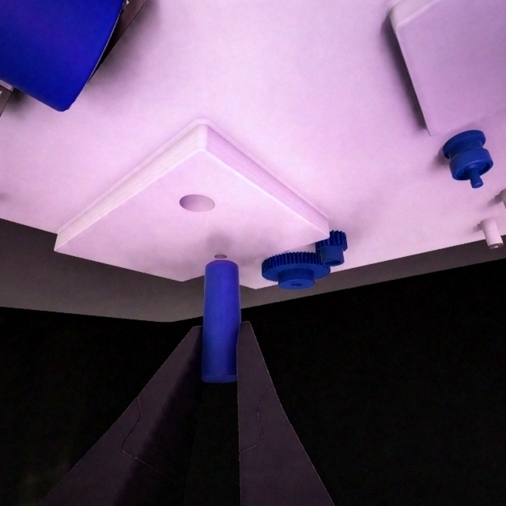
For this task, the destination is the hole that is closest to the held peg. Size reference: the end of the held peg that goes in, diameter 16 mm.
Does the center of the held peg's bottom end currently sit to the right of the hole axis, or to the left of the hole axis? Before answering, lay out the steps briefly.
Leading end at (221, 268), hole at (197, 204)
Gap along the axis ≈ 29.5 mm
Pushed straight in, it lands at (223, 213)
Its miss has a component of 26.0 px to the right
Scale that way ≈ 2.03 px/mm
Offset = 26.0 / 2.03 = 12.8 mm
Answer: right
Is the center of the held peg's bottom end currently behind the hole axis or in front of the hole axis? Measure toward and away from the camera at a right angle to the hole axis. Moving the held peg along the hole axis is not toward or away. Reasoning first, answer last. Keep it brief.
Leading end at (221, 268), hole at (197, 204)
Gap along the axis ≈ 29.5 mm
Pushed straight in, it lands at (223, 213)
Its miss has a component of 7.4 px away from the viewer
Scale that way ≈ 1.01 px/mm
Offset = 7.4 / 1.01 = 7.3 mm
Answer: behind
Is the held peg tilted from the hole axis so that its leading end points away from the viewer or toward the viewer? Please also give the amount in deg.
13 degrees away
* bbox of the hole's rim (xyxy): [179, 194, 214, 212]
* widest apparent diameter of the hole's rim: 35 px
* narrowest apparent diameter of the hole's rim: 18 px
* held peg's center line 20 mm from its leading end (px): (222, 307)
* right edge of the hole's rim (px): (215, 205)
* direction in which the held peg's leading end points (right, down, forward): [-0.07, -0.82, 0.56]
